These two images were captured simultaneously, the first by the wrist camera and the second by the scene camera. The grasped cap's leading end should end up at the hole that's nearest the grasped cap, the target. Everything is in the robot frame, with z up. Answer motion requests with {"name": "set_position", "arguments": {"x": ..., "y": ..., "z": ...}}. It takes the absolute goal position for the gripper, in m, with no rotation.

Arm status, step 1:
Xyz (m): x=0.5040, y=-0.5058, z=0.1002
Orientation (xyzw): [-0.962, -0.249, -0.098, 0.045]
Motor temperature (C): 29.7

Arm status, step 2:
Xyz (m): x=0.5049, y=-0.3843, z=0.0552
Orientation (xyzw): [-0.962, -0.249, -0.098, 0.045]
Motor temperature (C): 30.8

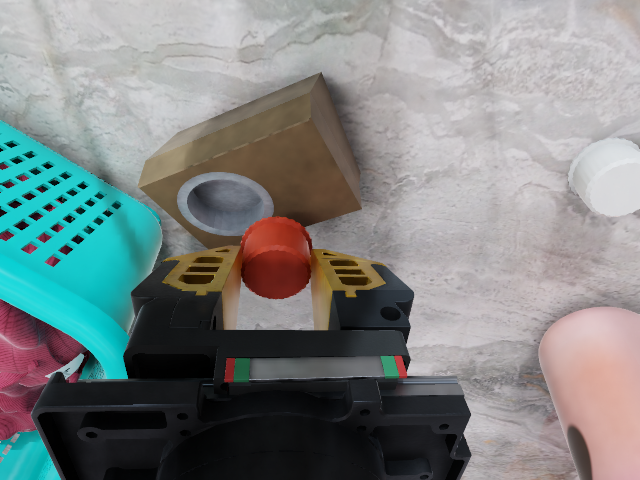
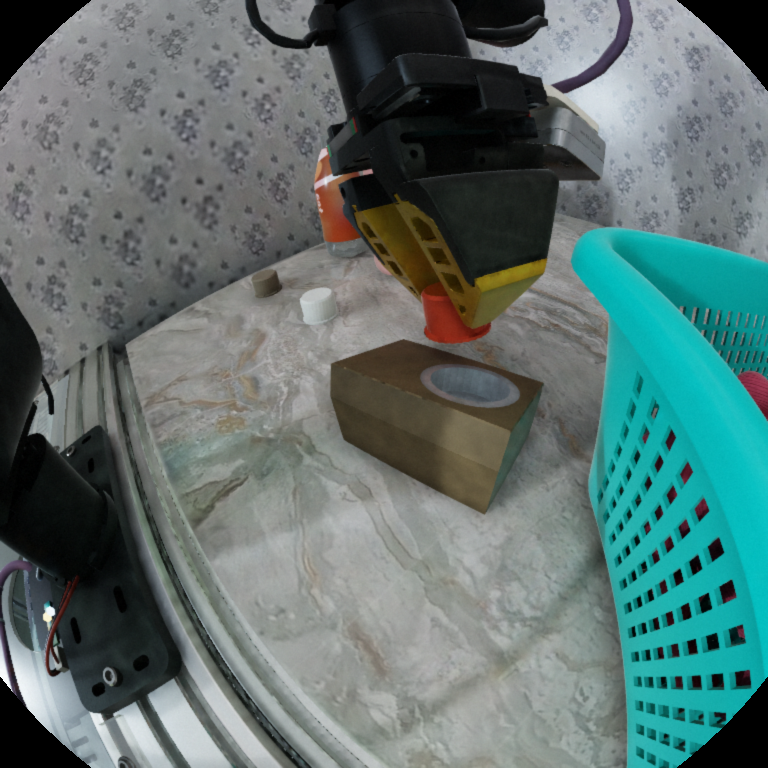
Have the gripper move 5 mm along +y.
{"name": "set_position", "arguments": {"x": 0.5049, "y": -0.3793, "z": 0.0552}}
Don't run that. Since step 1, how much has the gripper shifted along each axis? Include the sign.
x=0.0009, y=0.1215, z=-0.0450
